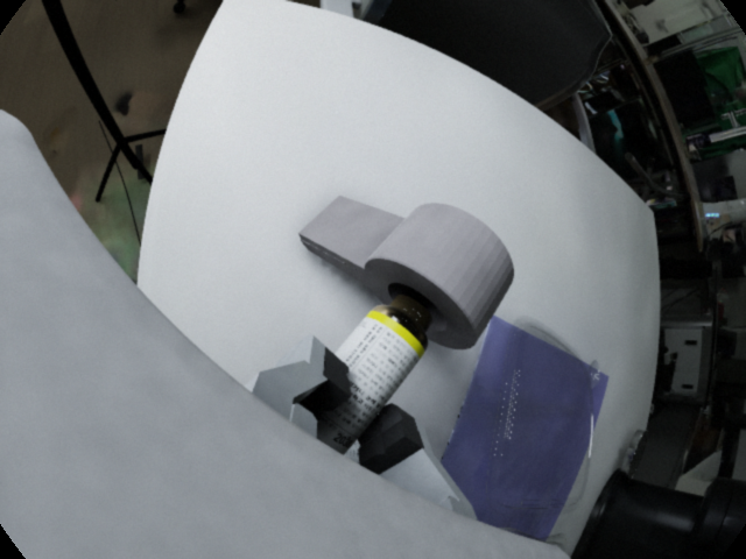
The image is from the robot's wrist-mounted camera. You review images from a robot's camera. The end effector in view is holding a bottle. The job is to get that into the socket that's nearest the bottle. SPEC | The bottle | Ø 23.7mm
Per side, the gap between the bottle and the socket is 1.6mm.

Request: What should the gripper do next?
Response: Move the bottle 5 mm further from the camera. Then guide it straight in.
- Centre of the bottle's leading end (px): [414, 309]
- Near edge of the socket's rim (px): [425, 296]
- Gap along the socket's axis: 3 mm
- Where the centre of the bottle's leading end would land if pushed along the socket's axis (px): [419, 303]
